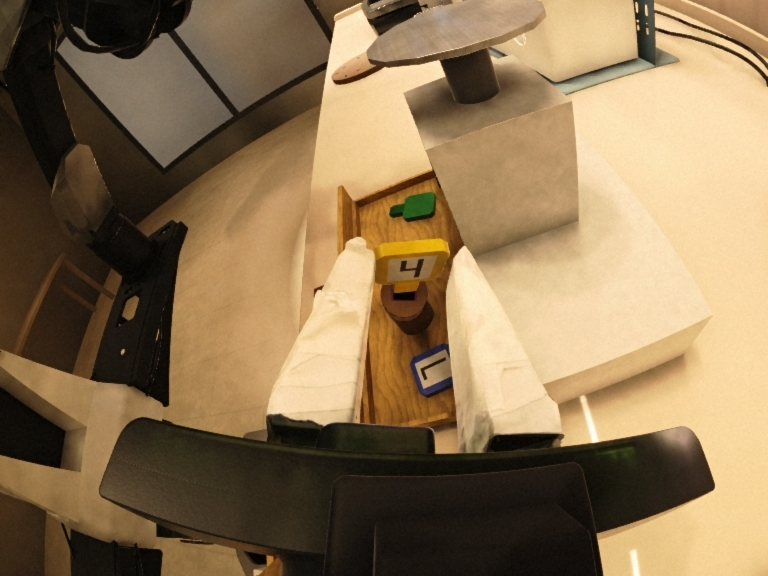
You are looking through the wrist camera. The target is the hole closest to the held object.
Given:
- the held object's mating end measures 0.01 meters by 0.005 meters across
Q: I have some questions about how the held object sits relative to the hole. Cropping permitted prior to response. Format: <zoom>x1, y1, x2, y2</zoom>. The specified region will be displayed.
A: <zoom>350, 240, 450, 340</zoom>
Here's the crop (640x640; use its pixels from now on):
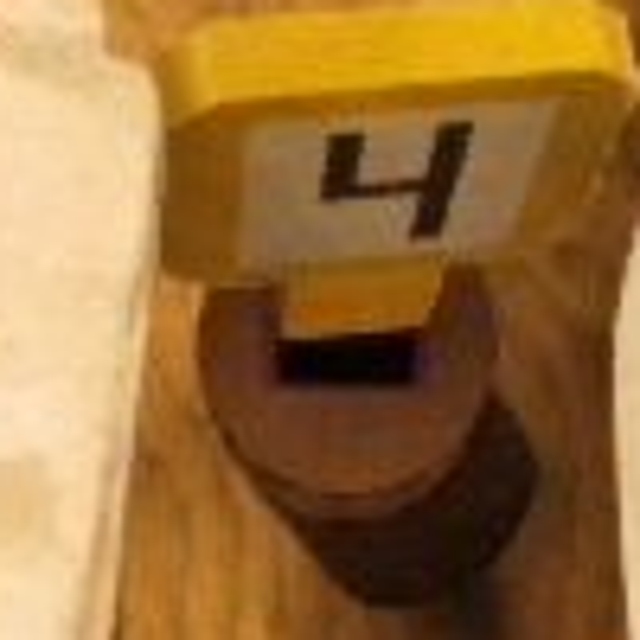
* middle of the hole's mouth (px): [346, 344]
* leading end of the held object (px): [346, 313]
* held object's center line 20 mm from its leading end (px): [372, 192]
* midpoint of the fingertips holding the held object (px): [384, 78]
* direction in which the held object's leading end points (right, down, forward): [-0.03, 0.37, 0.93]
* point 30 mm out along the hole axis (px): [352, 275]

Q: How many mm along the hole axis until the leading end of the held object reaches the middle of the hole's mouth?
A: Unclear from nearly end-on: probably 14 to 33 mm. A look from the side would help.
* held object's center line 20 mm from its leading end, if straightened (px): [350, 257]
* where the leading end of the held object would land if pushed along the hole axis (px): [341, 370]
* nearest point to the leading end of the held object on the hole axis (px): [351, 283]

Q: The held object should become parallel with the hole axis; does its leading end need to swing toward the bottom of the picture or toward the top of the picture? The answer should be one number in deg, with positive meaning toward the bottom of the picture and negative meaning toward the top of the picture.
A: -12

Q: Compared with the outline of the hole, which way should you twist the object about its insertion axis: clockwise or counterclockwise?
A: Twist it clockwise.

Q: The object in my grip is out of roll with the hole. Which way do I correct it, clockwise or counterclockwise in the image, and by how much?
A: Clockwise, by 9°.

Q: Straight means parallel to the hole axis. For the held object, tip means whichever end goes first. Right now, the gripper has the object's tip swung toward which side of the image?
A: Left

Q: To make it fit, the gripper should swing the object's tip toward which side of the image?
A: Right

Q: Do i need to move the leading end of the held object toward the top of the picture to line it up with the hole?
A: yes

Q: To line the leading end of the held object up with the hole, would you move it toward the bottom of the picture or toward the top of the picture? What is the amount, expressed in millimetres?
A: 2.1 mm up
